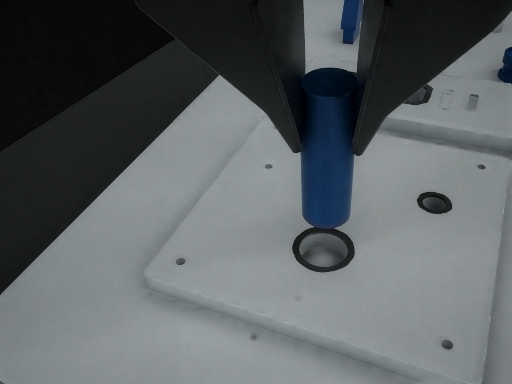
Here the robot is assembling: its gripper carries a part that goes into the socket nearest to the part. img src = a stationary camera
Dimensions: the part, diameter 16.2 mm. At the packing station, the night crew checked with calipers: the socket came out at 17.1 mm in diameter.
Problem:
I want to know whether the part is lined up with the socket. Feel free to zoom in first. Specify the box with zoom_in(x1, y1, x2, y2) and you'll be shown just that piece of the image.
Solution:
zoom_in(200, 50, 470, 320)
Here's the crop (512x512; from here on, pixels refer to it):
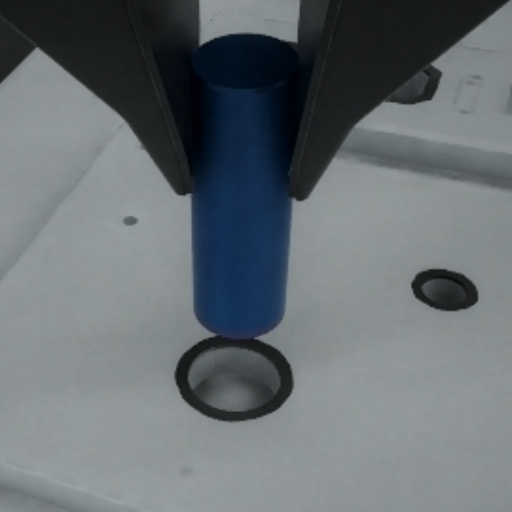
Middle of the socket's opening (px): (234, 376)
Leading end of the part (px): (239, 307)
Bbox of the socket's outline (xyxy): [188, 344, 280, 411]
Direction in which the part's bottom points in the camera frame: [0.08, 0.73, 0.68]
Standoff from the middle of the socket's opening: 16.6 mm
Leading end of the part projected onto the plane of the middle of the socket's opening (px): (236, 373)

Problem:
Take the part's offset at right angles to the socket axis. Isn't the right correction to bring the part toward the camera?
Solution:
Yes

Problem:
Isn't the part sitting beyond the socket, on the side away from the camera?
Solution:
Yes

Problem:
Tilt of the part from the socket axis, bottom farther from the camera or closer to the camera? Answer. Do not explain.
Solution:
Farther

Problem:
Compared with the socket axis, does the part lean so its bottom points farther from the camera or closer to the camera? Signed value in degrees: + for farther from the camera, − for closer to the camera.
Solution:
2.6

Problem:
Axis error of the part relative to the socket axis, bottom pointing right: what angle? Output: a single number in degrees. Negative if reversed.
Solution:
0.8
